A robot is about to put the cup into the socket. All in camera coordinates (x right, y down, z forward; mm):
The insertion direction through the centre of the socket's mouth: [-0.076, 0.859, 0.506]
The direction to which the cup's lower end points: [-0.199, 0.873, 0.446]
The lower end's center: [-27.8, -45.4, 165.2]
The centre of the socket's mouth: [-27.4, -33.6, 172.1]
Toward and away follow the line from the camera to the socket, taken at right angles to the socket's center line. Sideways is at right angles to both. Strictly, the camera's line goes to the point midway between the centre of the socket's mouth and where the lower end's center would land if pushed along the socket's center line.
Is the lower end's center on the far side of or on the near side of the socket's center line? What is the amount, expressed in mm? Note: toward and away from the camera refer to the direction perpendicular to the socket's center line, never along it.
Far side, 0.2 mm
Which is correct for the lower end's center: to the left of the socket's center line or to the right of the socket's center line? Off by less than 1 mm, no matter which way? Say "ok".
Left
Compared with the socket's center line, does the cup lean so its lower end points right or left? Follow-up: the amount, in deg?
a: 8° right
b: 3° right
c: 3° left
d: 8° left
d
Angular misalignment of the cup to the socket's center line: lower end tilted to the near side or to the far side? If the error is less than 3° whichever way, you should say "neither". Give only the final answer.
neither
